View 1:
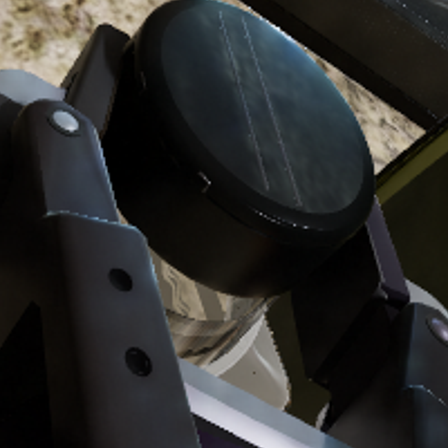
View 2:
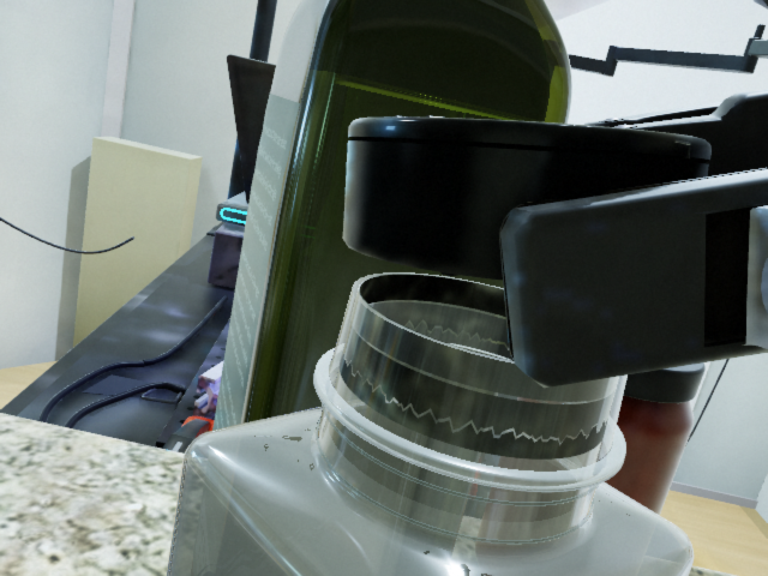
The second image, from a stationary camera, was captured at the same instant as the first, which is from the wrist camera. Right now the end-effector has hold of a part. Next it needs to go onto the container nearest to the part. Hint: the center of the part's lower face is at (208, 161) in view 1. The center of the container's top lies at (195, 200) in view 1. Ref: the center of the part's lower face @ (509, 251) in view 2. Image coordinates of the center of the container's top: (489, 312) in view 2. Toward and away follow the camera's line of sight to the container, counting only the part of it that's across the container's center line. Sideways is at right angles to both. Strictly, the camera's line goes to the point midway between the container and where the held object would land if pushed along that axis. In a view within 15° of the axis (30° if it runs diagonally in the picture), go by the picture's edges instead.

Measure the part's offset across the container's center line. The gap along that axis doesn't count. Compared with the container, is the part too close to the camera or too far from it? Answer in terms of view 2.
Too close
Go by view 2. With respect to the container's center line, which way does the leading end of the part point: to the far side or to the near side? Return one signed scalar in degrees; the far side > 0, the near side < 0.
-1
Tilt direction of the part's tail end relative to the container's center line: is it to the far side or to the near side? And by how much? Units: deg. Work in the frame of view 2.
far side, 1°
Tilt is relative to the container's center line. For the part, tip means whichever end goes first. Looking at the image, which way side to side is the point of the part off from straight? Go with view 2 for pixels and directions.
Right
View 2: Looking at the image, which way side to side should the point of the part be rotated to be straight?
Left
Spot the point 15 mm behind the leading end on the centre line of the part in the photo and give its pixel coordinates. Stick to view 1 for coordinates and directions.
(251, 113)
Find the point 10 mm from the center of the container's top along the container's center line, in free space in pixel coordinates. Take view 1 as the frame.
(218, 175)
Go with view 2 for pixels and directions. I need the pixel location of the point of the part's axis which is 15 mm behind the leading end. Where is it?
(518, 159)
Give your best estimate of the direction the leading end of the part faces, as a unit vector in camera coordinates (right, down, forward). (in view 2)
[-0.07, 0.98, 0.20]
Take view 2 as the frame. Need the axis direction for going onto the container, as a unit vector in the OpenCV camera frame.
[-0.21, 0.94, 0.25]
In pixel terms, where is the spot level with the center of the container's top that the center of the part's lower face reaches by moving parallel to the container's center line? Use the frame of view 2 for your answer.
(491, 317)
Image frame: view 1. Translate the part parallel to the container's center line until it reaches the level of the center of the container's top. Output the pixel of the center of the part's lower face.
(181, 190)
